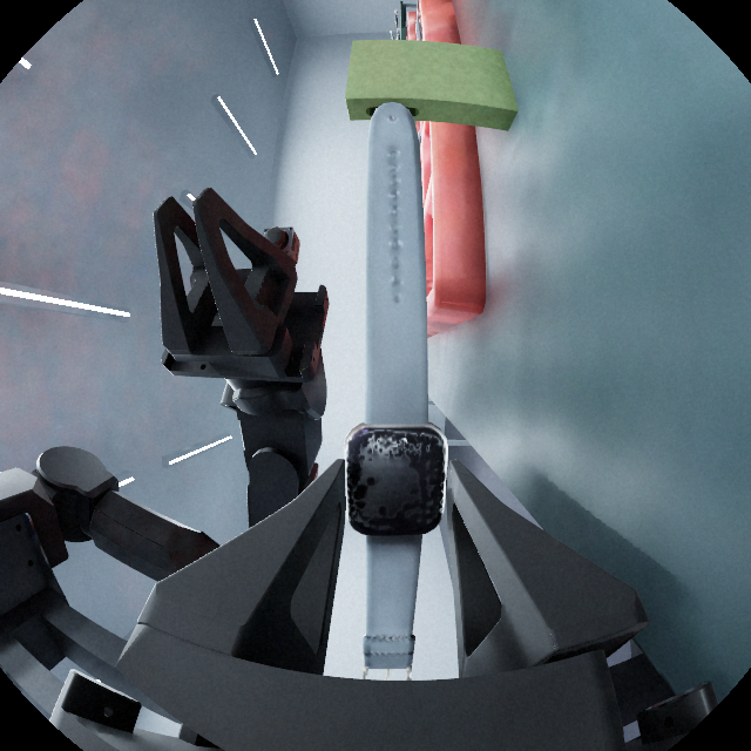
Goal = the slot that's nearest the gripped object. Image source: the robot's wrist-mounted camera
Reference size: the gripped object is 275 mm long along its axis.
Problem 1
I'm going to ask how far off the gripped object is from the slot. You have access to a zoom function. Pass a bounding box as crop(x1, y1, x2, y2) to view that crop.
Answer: crop(290, 0, 520, 230)
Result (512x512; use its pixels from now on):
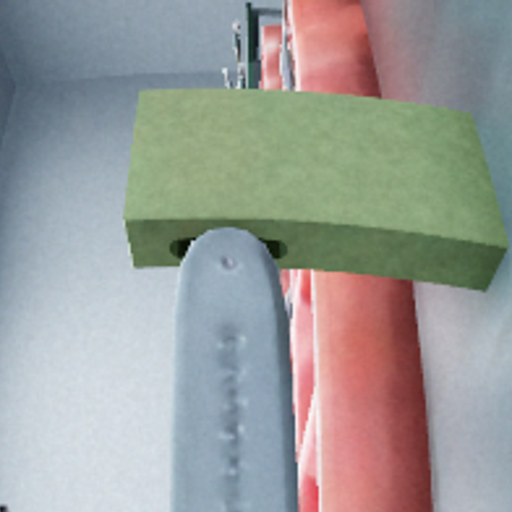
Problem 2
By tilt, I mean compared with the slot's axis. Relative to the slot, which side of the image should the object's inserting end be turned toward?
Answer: Right
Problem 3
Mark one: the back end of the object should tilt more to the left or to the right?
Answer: left
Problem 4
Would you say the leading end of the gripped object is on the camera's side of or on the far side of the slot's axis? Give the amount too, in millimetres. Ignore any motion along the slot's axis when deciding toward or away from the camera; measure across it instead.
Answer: Camera's side, 11.2 mm
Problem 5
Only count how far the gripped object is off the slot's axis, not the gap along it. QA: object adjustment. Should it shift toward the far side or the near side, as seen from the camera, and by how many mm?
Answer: Far side, 11.2 mm
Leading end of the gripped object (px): (227, 230)
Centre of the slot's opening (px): (228, 247)
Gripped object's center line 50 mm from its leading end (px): (232, 436)
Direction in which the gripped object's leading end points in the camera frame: [0.00, -1.00, -0.03]
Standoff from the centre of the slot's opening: 5.7 mm
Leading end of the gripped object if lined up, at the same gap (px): (228, 266)
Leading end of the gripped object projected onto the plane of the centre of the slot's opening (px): (228, 212)
